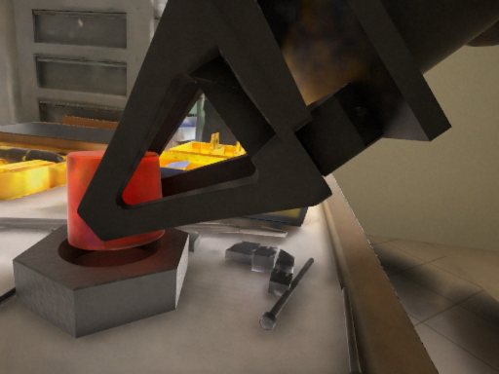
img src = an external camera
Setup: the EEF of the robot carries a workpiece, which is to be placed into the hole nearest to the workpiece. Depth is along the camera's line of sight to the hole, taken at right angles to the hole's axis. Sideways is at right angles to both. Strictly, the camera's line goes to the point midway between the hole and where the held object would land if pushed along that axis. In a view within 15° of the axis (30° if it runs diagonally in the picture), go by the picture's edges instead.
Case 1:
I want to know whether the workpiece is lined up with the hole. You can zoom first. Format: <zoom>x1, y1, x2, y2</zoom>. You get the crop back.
<zoom>0, 120, 230, 350</zoom>
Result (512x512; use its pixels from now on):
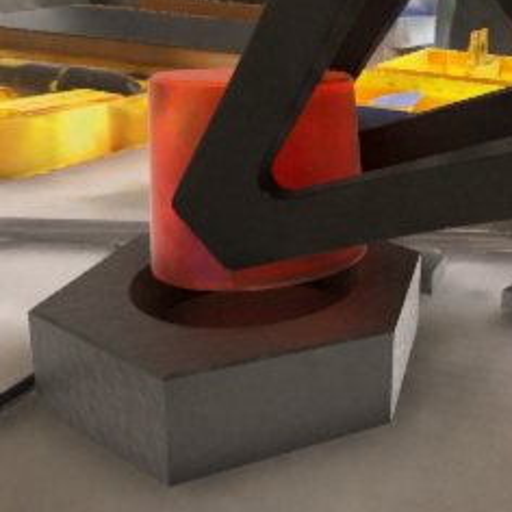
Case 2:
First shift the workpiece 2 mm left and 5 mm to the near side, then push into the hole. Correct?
No. Tilt the workpiece's rear end 5° to the near side, pivoting on its lower end. Then make that move, and push it straight in.
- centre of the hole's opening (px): (253, 275)
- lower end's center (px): (265, 253)
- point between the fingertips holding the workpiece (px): (246, 198)
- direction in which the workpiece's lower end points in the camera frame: [-0.03, 0.98, 0.18]
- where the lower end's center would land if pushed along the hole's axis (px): (265, 262)
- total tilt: 5°
